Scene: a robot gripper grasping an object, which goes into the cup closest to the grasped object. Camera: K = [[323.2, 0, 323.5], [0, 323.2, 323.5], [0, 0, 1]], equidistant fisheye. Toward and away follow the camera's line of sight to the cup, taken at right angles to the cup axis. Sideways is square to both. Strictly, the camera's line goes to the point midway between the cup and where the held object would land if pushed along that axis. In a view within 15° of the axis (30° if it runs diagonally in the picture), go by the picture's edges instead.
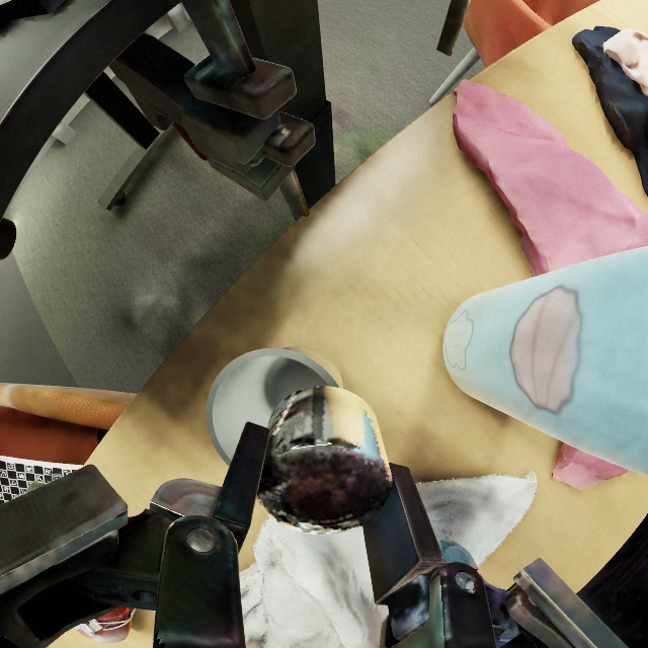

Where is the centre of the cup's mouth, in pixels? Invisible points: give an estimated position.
(274, 421)
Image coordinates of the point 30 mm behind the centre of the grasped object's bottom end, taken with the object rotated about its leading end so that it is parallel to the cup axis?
(315, 469)
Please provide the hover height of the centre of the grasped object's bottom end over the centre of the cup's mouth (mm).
14.0 mm
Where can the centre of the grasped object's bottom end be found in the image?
(323, 433)
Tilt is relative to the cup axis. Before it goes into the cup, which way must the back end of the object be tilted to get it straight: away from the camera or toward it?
The back end must be tilted 14° toward the camera.
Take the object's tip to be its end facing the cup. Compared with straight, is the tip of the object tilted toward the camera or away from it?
The tip is tilted 14° toward the camera.
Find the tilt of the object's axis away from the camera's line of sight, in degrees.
35 degrees
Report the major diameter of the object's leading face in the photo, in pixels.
110 px
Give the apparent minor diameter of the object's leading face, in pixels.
89 px
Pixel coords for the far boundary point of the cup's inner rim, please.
(249, 473)
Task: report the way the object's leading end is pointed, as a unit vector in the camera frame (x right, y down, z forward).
[0.00, -0.27, 0.96]
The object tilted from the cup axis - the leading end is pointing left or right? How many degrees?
Left, 10 degrees
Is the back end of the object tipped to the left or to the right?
right
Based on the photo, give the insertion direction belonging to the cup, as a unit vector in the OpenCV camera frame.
[0.06, 0.03, 1.00]
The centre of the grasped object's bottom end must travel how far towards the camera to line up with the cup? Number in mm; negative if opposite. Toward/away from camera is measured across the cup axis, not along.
-8.9
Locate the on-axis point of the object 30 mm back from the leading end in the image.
(322, 496)
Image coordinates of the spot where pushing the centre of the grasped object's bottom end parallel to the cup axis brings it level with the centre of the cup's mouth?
(325, 422)
